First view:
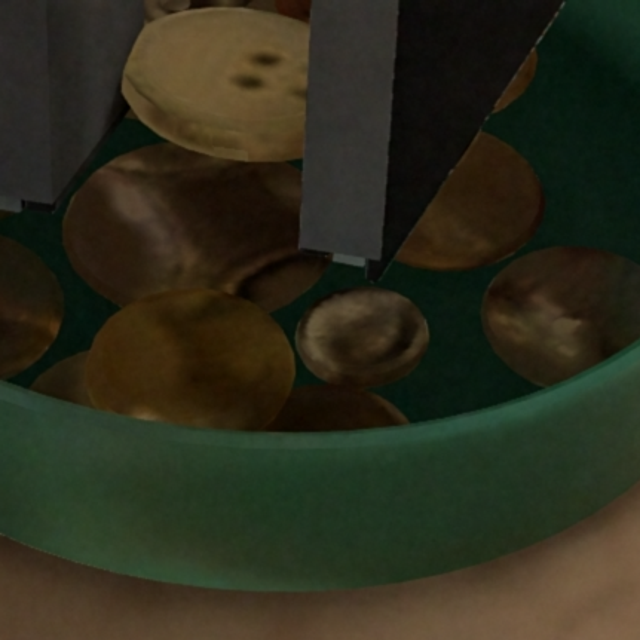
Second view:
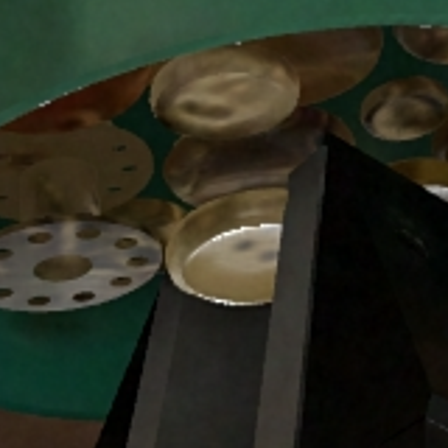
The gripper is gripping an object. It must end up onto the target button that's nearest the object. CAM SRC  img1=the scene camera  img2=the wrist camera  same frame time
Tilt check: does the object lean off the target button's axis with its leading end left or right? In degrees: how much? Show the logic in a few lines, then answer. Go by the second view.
Leading end at [257, 229]
10 mm back along its center line: [263, 319]
If it were straight, that would be at [271, 321]
The difference has a component of 7.6 px left
At about 9.86 px/mm, that's 7.6 / 9.86 = 0.8 mm
Its back end leans asin(0.8 / 10) = 5° that way, so its leading end points right
So: 5° right
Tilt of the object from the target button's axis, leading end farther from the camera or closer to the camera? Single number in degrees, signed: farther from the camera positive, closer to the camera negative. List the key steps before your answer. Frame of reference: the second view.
If it were straight, the object would be seen about 65° from end-on
It's seen about 61° from end-on
Its back end leans 65 - 61 = 4° closer to the camera, so its leading end points farther from the camera
So: 4
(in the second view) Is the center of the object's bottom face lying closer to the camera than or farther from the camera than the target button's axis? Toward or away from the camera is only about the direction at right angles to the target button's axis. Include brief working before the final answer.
The second view: leading end at [257, 229], target button at [261, 169]
The first view: leading end at [247, 104], target button at [201, 220]
Let g be the gap along the axis, d the offset away from the second view's camera, and s the offset to the right in the second view
s ≈ -1.4 mm
In the second view it looks 6.1 mm out along the axis: 0.88 g + 0.47 d = 6.1
In the first view it looks 4.6 mm across the axis (right is positive): -0.91 d + 0.42 s = 4.6
Solving: g = 10.0 mm, d = -5.7 mm
So: Closer
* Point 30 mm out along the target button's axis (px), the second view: [303, 439]
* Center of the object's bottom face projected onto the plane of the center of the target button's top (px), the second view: [245, 147]
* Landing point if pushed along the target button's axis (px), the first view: [252, 191]
